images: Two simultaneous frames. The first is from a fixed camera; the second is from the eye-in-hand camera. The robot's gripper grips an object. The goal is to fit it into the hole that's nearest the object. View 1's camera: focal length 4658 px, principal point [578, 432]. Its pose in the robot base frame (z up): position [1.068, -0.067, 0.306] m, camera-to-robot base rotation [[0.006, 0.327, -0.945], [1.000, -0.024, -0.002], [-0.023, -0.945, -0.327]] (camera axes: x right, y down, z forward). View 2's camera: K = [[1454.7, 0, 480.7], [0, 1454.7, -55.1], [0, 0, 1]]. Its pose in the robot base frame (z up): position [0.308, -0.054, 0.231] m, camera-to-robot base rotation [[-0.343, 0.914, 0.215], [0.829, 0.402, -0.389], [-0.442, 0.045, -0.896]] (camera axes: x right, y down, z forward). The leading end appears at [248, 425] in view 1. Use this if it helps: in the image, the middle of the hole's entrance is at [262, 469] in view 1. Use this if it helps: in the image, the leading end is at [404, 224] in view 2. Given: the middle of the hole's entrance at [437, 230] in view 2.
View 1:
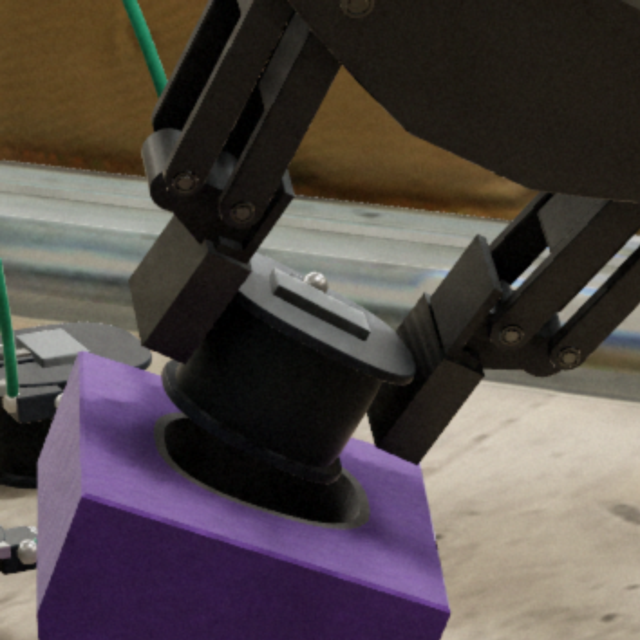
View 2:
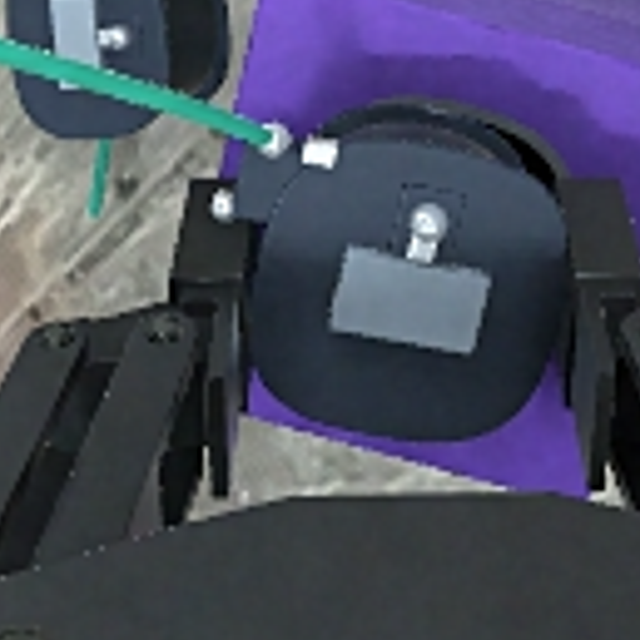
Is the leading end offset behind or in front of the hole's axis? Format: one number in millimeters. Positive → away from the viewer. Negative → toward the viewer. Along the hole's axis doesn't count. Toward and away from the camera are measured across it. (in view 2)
-1.8
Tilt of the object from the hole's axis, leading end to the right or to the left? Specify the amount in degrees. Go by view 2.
Left, 9°
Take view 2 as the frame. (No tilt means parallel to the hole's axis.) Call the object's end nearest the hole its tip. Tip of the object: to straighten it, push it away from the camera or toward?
Toward
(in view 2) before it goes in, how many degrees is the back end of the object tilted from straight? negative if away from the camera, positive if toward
+4°
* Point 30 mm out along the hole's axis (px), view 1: [328, 298]
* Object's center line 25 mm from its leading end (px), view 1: [327, 290]
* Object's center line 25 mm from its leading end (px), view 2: [410, 309]
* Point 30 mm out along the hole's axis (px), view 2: [404, 336]
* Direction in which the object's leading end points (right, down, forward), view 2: [-0.08, -0.19, 0.98]
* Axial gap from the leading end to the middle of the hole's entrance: 5.5 mm
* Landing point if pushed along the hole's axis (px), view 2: [410, 207]
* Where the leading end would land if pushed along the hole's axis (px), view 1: [236, 457]
